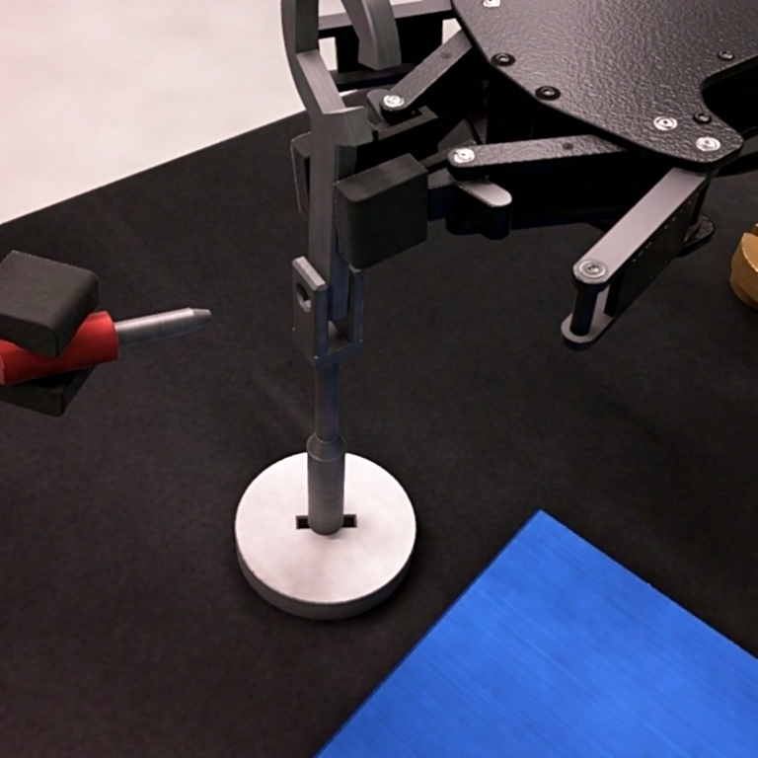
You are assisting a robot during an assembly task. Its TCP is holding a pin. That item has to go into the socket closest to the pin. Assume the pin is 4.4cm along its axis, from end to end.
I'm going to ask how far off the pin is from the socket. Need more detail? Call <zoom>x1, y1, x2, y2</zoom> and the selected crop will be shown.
<zoom>30, 120, 390, 480</zoom>
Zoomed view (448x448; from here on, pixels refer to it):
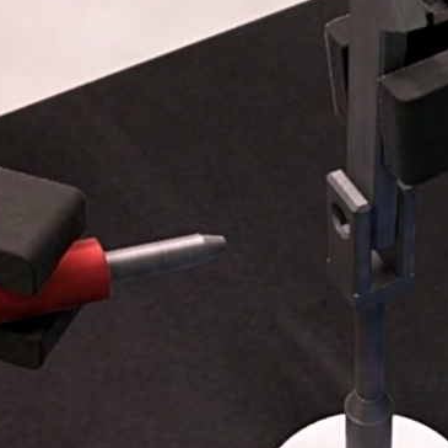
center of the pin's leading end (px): [224, 243]
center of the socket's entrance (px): [340, 220]
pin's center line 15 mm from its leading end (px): [140, 261]
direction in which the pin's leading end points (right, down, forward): [0.83, -0.23, 0.51]
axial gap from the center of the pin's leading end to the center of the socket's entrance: 22 mm
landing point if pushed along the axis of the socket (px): [339, 204]

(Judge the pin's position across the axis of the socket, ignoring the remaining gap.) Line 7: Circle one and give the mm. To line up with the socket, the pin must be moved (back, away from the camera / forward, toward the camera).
Back, away from the camera, 2 mm

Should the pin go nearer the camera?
No

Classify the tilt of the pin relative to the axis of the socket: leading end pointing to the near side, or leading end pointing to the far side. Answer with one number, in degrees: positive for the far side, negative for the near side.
8

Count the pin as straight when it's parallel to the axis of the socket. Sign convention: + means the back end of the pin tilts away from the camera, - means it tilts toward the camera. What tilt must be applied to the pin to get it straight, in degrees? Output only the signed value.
+8

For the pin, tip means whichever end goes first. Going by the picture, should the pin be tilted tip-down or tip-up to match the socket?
tip-up

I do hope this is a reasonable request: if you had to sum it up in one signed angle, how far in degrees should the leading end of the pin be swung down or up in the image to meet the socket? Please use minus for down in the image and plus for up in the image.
+7°

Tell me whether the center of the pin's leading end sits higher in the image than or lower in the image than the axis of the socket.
higher

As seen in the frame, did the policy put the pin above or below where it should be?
Above
